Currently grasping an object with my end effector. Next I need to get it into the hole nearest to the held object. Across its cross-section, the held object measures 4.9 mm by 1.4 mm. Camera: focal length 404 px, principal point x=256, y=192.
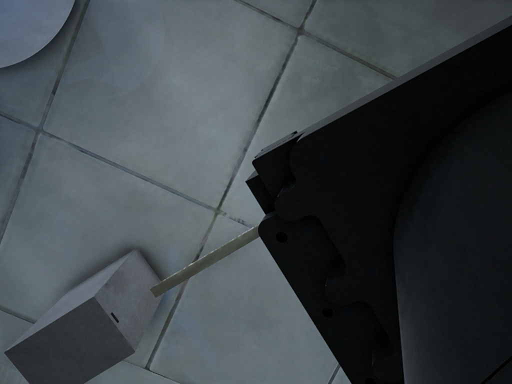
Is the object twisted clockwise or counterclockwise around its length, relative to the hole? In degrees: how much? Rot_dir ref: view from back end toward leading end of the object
Hard to tell from this view: probably between 20° clockwise and 19° counterclockwise. I'd look again from closer, or from another side.
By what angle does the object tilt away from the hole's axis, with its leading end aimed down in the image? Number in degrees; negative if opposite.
-1
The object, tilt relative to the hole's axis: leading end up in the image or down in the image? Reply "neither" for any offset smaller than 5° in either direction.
neither
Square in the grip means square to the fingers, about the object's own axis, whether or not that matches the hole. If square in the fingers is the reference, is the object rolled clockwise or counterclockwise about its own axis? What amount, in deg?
Unclear from this view: probably between 34° clockwise and 6° counterclockwise. I'd look again from closer, or from another side.
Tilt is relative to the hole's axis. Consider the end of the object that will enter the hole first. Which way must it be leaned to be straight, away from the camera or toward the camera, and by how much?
Away from the camera, 2°
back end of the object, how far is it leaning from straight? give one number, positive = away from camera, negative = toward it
+2°
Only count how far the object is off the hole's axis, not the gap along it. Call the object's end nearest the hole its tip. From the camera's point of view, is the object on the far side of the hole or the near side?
The near side
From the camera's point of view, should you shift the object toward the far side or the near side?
The far side
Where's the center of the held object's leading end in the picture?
x=153, y=292
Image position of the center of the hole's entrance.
x=114, y=317
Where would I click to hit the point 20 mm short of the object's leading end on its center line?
x=191, y=270
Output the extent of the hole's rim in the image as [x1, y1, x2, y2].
[110, 311, 119, 323]
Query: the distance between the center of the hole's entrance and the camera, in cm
20.0 cm
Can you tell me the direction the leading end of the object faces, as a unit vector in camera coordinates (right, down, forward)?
[-0.86, 0.51, 0.05]
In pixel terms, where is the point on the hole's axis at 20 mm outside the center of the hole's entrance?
x=151, y=295
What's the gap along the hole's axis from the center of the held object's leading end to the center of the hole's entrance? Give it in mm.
21.9 mm
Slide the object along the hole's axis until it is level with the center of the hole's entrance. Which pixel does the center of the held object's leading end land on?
x=112, y=318
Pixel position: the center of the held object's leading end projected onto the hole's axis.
x=155, y=292
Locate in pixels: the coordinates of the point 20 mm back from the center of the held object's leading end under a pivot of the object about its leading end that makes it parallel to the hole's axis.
x=190, y=269
